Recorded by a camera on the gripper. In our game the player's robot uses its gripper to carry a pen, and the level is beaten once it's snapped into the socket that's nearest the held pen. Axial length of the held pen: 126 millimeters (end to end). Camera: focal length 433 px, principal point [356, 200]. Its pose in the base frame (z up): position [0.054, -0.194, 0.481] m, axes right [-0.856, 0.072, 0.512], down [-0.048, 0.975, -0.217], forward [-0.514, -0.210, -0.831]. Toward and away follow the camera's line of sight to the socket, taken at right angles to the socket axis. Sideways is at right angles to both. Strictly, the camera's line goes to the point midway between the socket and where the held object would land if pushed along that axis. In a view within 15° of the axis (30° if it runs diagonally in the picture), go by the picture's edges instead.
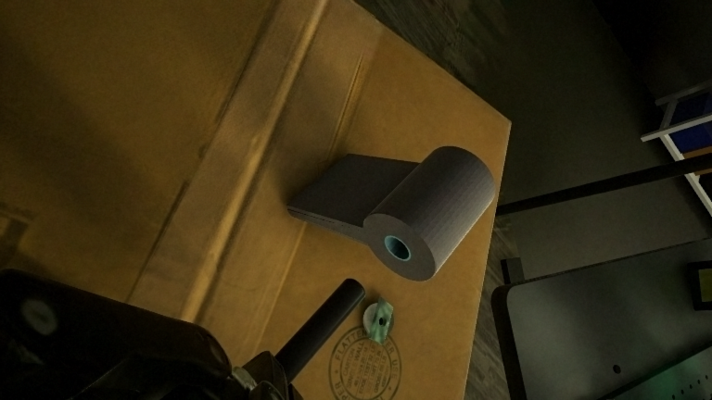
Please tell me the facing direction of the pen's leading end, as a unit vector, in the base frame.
[-0.77, -0.63, -0.02]
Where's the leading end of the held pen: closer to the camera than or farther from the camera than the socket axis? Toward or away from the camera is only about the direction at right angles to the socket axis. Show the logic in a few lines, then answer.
Leading end at [357, 285], socket at [397, 248]
Gap along the axis ≈ 28.6 mm
Pushed straight in, it lands at [397, 241]
Its miss has a component of 4.6 px closer to the camera
Scale that way ≈ 1.18 px/mm
Offset = 4.6 / 1.18 = 3.9 mm
Final answer: Closer
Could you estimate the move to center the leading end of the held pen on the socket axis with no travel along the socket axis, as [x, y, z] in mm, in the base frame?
[-2.1, 2.6, -2.9]
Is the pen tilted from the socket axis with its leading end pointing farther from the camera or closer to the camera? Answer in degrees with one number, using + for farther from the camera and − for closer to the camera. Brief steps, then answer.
Leading end at [357, 285]
30 mm back along its center line: [308, 341]
If it were straight, that would be at [307, 341]
The difference has a component of 0.3 px closer to the camera
At about 0.73 px/mm, that's 0.3 / 0.73 = 0.4 mm
Its tail end leans asin(0.4 / 30) = 1° that way, so its leading end points farther from the camera
Final answer: +1
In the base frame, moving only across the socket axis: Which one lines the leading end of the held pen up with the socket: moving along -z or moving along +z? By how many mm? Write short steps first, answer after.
Move right ≈ 2.1 mm, along [-0.59, 0.73, 0.35]
Move farther from the camera ≈ 3.9 mm, along [-0.22, 0.27, -0.94]
z: 2.1 × 0.35 + 3.9 × -0.94 = -2.9 mm
Final answer: -z, 2.9 mm
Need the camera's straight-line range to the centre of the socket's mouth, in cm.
19.7 cm
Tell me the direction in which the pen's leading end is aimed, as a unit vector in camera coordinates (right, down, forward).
[0.61, -0.58, 0.55]
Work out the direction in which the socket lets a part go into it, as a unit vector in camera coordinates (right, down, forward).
[0.62, -0.58, 0.53]
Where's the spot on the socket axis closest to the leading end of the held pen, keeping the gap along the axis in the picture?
[358, 292]
